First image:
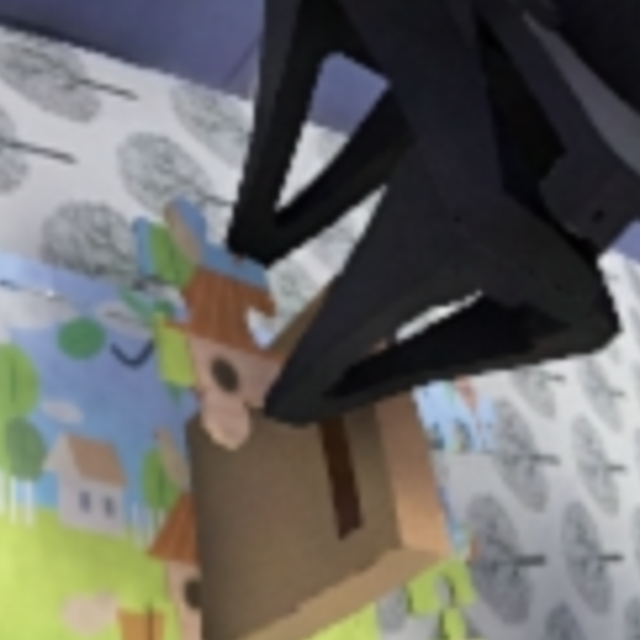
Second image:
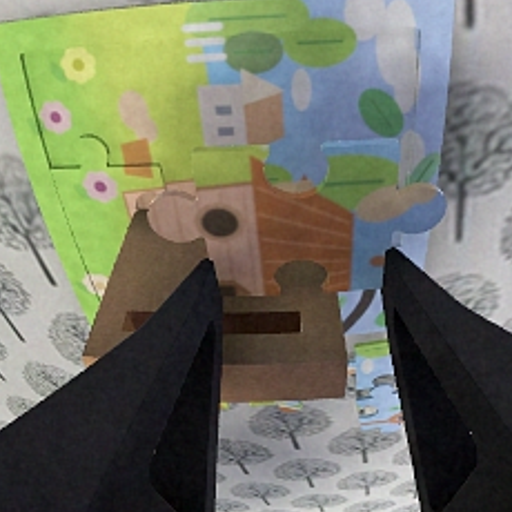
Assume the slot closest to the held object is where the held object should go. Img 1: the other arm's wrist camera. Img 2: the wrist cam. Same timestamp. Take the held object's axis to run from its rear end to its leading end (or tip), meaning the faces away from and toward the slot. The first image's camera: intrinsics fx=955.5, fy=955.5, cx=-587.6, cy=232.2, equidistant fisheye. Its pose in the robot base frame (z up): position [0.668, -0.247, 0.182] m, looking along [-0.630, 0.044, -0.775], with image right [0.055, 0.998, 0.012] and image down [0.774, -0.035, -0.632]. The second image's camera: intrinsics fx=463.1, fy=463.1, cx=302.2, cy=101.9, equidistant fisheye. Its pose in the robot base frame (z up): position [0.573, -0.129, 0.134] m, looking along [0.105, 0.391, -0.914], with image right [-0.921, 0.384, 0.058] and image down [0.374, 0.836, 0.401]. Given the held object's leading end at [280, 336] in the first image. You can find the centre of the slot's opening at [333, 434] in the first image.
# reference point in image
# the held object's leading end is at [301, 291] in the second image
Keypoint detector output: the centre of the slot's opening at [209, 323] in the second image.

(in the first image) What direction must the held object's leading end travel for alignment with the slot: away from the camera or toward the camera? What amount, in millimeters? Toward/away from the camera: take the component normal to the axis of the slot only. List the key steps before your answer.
The first image: leading end at [280, 336], slot at [333, 434]
The second image: leading end at [301, 291], slot at [209, 323]
Let g be the gap along the axis, d the offset away from the first image's camera, and s the offset downward in the first image
s ≈ -16.6 mm
In the first image it looks 19.2 mm out along the axis: 0.7 g + 0.71 d + 0.04 s = 19.2
In the second image it looks 23.7 mm across the axis (right is positive): 0.86 d - 0.52 s = 23.7
Solving: g = 10.6 mm, d = 17.5 mm
Answer: Toward, 17.5 mm

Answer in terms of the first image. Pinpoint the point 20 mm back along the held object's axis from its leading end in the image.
[221, 315]

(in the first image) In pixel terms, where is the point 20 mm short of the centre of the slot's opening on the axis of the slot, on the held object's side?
[275, 417]

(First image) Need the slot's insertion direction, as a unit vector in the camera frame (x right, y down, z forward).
[0.95, 0.25, -0.19]

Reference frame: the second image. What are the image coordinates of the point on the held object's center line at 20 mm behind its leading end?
[300, 231]

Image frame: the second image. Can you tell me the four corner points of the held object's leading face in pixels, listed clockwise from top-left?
[217, 290], [383, 283], [385, 289], [216, 296]

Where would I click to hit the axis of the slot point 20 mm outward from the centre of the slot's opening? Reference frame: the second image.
[198, 270]

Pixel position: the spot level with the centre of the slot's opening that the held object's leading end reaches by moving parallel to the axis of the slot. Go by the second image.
[301, 318]

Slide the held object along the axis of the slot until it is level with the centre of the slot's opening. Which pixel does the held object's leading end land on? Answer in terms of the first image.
[308, 346]

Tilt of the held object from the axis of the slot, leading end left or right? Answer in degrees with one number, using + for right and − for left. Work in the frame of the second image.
0
